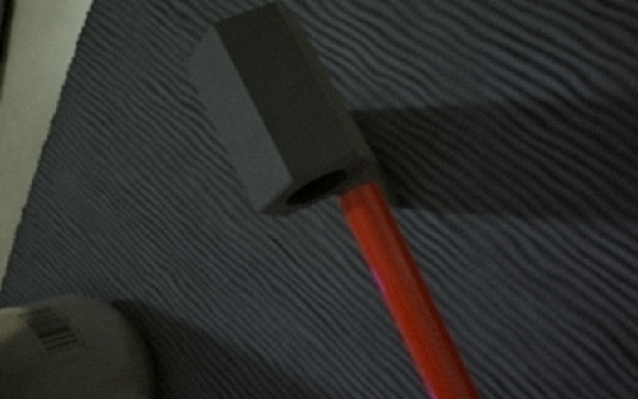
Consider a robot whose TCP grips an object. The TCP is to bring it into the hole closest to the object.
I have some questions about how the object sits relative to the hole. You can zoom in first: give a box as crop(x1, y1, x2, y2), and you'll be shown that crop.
crop(220, 110, 480, 370)
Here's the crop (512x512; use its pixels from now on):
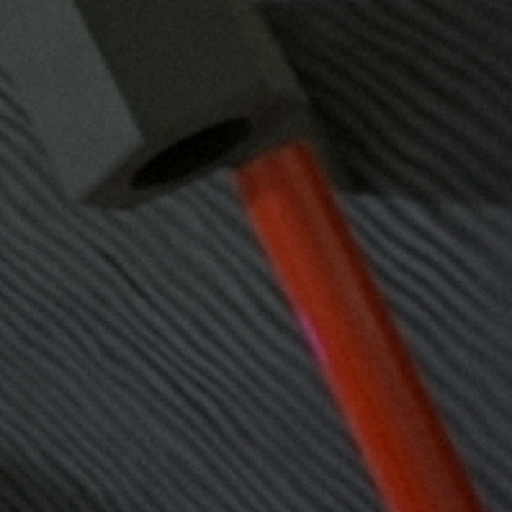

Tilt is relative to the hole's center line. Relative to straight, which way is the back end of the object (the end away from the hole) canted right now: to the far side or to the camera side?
Far side

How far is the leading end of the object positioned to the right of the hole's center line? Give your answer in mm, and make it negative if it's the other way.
6

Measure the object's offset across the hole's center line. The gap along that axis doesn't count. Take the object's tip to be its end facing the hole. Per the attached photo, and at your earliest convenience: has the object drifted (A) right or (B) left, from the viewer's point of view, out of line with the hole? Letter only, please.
A

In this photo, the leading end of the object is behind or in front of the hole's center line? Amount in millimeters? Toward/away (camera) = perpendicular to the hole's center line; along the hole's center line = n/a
0 mm

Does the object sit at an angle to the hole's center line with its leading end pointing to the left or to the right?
right

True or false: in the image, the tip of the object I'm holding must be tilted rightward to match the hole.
False
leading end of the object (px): (270, 159)
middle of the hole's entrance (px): (193, 153)
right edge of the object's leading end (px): (308, 141)
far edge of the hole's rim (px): (202, 168)
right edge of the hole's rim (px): (257, 120)
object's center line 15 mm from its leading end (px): (344, 314)
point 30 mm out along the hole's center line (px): (352, 460)
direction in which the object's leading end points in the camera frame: [-0.42, -0.89, 0.16]

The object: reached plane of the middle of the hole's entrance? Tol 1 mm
no
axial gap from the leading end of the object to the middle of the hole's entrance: 4 mm
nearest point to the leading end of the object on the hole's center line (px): (212, 190)
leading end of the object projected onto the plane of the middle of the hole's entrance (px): (250, 123)
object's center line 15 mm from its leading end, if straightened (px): (350, 310)
